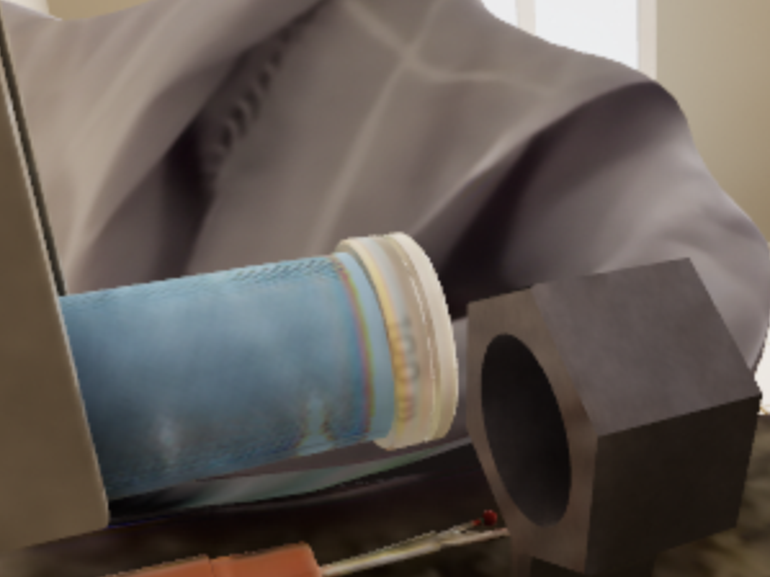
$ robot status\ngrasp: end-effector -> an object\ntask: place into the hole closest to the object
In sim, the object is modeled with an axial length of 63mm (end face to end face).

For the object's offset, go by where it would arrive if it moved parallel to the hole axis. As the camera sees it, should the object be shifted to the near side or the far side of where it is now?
the far side
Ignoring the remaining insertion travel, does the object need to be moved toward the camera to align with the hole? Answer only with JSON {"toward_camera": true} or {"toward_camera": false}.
{"toward_camera": false}
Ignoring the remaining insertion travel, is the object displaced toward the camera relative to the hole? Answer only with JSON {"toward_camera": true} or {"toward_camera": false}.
{"toward_camera": true}
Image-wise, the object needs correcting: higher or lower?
Lower
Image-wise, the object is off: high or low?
High
